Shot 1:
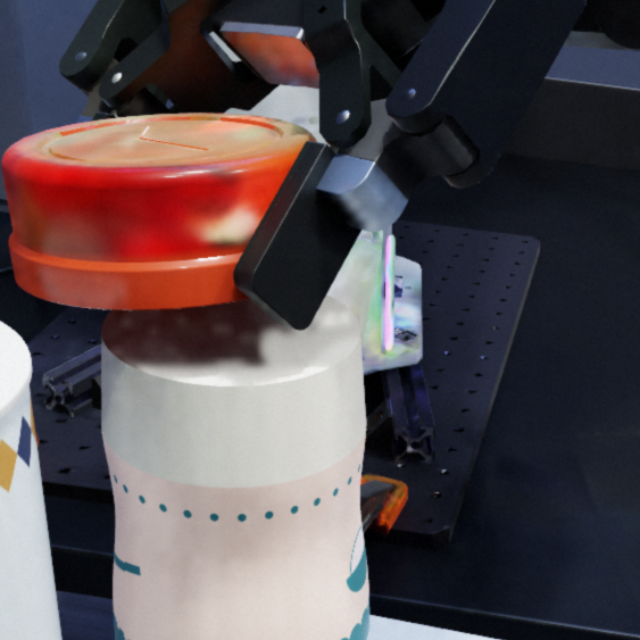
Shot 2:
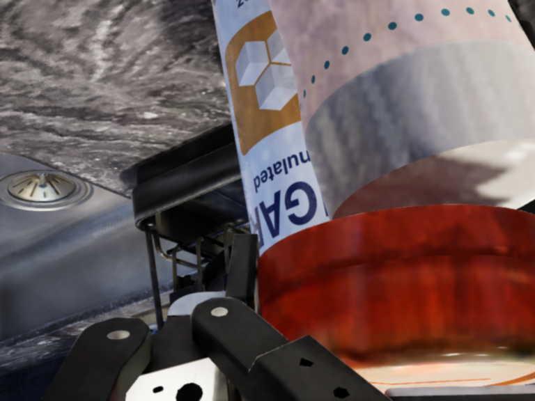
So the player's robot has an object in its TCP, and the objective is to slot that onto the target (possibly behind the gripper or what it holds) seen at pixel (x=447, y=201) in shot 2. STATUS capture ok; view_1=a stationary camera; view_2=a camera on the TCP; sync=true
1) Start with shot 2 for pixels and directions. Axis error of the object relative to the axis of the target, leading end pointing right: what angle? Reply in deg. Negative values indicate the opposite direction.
7
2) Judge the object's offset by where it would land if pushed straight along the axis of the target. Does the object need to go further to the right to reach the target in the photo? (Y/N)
Y
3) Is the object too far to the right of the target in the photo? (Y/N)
N
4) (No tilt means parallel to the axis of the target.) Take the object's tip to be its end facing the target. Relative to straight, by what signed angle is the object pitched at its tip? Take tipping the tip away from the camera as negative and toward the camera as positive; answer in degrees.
-3°
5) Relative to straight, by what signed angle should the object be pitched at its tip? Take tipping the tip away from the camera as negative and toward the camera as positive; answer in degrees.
+3°
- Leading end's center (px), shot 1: x=180, y=262
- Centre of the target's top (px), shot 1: x=233, y=325
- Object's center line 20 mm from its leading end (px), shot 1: x=170, y=181
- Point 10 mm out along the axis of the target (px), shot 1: x=232, y=288
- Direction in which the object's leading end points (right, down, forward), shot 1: [0.00, 0.92, 0.39]
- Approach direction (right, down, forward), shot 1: [-0.09, 0.87, 0.48]
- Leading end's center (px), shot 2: x=401, y=261
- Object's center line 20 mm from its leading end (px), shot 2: x=411, y=338
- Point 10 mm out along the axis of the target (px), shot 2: x=458, y=236
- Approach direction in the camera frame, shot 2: [-0.17, -0.90, 0.40]
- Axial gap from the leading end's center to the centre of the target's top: 13.0 mm
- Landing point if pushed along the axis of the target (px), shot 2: x=388, y=216
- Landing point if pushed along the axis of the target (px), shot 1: x=183, y=310
